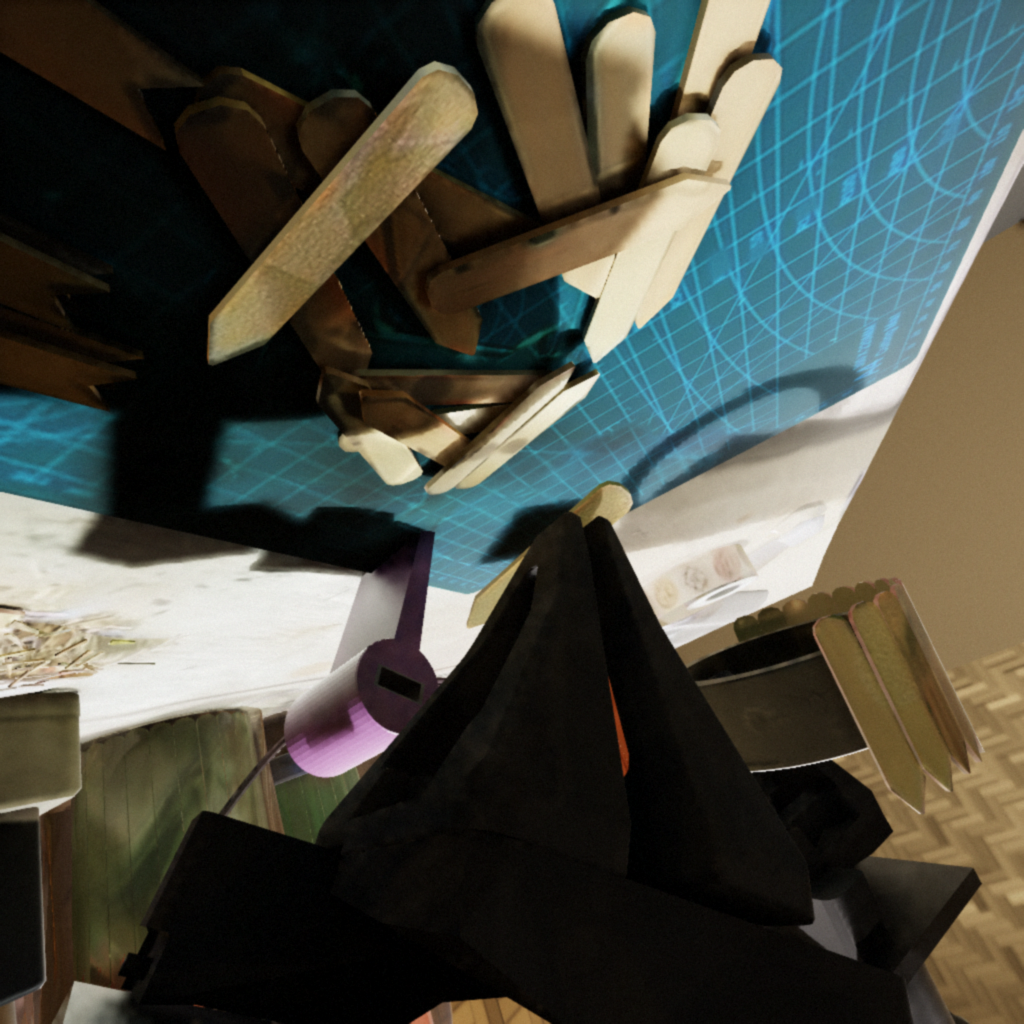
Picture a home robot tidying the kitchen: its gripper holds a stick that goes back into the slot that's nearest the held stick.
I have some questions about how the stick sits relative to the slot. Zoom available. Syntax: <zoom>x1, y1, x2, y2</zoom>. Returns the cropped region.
<zoom>350, 550, 560, 760</zoom>
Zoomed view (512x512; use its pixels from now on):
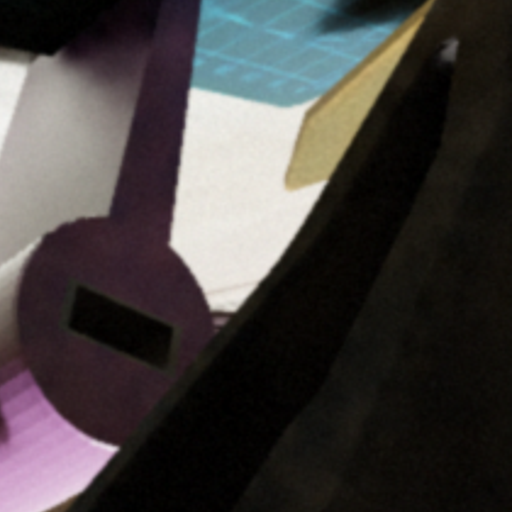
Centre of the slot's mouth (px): [122, 327]
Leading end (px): [286, 185]
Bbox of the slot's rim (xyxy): [67, 284, 173, 371]
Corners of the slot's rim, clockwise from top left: [77, 284], [173, 327], [166, 371], [67, 328]
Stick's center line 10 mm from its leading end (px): [346, 133]
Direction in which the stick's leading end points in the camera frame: [-0.67, 0.64, 0.38]
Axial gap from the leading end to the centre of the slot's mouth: 30.8 mm
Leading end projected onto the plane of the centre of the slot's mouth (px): [126, 289]

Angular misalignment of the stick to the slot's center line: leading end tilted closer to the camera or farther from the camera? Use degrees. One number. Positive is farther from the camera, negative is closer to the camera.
-8

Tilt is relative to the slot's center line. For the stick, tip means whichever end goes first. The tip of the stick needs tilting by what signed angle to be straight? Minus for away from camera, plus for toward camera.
-8°

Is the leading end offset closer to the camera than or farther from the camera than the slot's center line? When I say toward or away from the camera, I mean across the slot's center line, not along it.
Farther

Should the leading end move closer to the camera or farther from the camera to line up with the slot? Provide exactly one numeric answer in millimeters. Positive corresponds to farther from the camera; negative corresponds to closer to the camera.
-3.5
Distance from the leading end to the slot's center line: 5.1 mm
